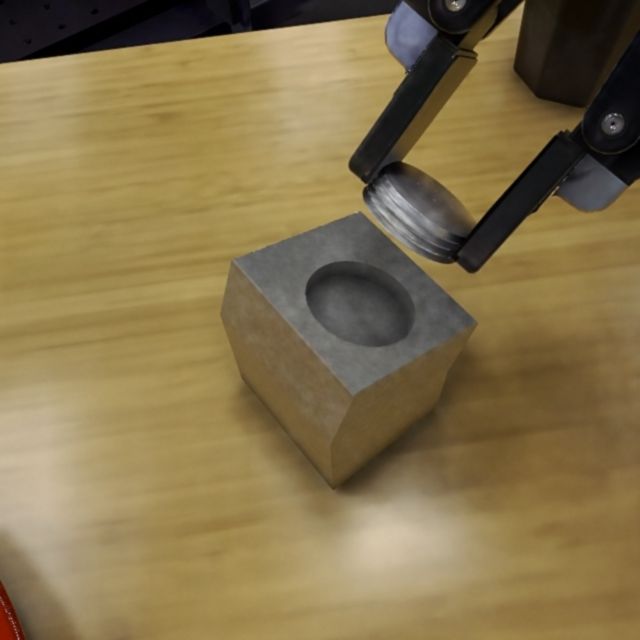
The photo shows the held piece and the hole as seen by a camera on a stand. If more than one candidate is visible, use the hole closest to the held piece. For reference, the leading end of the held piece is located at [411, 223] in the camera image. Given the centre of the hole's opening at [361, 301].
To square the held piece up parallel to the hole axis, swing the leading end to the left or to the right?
Right
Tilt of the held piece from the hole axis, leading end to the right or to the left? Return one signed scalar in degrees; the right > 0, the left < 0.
-13
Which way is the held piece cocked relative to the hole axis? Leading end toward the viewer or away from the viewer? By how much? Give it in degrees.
15° toward
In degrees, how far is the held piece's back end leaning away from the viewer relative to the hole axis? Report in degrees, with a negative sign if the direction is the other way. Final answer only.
15
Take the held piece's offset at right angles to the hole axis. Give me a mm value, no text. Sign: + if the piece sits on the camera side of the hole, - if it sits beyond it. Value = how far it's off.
-4.2
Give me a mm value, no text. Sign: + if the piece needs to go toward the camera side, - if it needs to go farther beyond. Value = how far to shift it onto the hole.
4.2
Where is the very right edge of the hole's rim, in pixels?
[414, 325]
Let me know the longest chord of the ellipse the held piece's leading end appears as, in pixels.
118
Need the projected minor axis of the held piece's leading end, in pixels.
41
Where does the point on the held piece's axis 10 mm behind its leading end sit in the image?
[434, 193]
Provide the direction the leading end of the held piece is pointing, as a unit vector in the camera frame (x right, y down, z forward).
[-0.52, 0.68, 0.52]
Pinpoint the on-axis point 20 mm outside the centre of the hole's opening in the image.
[382, 251]
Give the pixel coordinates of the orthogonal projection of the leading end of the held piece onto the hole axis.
[393, 226]
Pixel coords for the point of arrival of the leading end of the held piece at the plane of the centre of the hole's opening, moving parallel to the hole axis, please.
[377, 297]
